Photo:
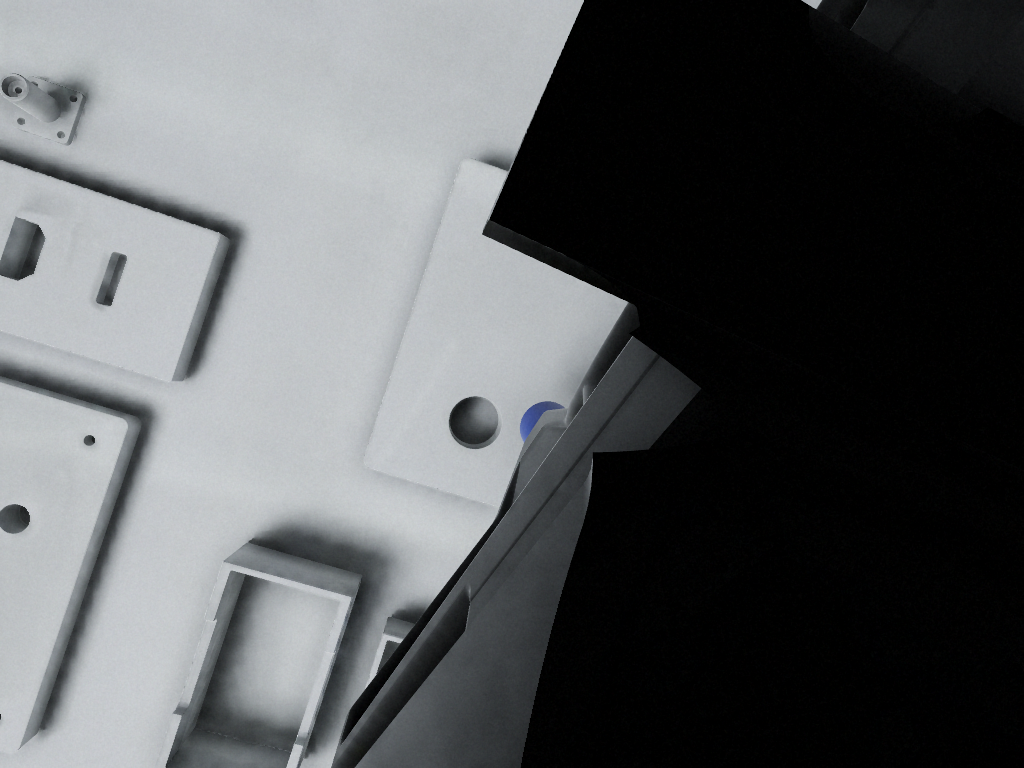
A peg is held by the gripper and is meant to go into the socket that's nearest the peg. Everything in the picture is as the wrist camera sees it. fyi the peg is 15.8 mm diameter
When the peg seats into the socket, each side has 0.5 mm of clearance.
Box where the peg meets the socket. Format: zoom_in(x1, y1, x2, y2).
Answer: zoom_in(410, 280, 700, 570)
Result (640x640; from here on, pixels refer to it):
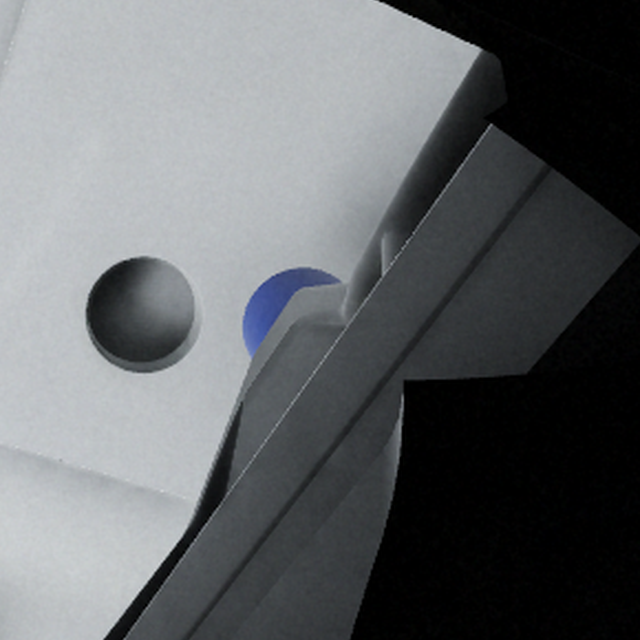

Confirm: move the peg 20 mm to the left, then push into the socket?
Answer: No. Tilt the peg's rear end 10° toward the top of the picture, pivoting on its leading end. Then make that move, and guide it straight in.

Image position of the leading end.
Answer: (301, 325)

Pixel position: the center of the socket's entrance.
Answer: (144, 314)

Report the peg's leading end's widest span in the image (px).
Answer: 119 px

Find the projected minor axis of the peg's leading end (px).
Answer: 114 px

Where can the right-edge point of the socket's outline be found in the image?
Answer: (202, 314)

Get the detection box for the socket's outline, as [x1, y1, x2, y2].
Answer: [86, 257, 201, 372]

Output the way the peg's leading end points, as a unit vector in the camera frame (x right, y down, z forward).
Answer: [-0.11, -0.18, 0.98]

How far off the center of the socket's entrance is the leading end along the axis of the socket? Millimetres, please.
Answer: Hard to tell when looking along the axis: about 16 to 36 mm. A side view would settle it.

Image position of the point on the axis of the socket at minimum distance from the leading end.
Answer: (151, 326)

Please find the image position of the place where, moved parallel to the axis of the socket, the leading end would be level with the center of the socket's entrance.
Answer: (277, 313)
